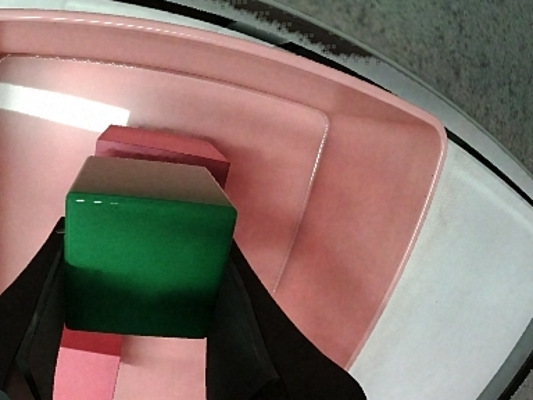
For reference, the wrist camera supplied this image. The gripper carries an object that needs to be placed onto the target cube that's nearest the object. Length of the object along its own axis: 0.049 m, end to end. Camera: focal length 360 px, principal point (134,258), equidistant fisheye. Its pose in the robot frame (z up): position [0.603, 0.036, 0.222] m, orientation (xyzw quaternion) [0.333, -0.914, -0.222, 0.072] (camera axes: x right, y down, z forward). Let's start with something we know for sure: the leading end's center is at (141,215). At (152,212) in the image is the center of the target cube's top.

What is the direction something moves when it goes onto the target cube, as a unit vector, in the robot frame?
[0.00, 0.00, -1.00]
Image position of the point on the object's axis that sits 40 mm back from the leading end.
(144,262)
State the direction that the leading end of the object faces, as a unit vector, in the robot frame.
[0.04, -0.01, -1.00]
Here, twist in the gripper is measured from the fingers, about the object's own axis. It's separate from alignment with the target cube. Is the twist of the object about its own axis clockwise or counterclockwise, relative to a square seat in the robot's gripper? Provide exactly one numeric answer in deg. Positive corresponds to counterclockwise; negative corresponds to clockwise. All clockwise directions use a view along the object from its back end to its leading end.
0
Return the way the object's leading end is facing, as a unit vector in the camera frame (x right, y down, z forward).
[0.00, -0.48, 0.88]
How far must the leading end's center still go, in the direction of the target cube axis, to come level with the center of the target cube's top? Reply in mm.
12.1 mm
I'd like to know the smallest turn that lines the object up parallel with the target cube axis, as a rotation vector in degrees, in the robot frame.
[1, 2, 0]
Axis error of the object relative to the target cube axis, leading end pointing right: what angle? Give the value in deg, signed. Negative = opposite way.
-1
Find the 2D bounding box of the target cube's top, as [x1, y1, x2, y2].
[80, 137, 231, 278]
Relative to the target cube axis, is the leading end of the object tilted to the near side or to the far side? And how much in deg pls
near side, 2°
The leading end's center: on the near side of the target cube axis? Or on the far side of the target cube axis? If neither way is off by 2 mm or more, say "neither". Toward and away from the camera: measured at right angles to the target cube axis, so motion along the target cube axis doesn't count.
near side
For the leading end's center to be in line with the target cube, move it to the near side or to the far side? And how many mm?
far side, 3.4 mm
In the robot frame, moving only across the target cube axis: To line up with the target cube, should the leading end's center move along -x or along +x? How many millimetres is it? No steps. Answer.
-x, 5.9 mm
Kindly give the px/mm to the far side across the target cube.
2.1
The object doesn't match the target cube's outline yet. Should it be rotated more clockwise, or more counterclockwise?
It should be rotated more clockwise.
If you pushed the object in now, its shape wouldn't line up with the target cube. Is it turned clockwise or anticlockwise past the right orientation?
It's turned anticlockwise past it.
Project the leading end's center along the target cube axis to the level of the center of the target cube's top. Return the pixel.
(141,206)
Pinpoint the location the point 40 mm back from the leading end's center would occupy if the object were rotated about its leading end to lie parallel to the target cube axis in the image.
(141,258)
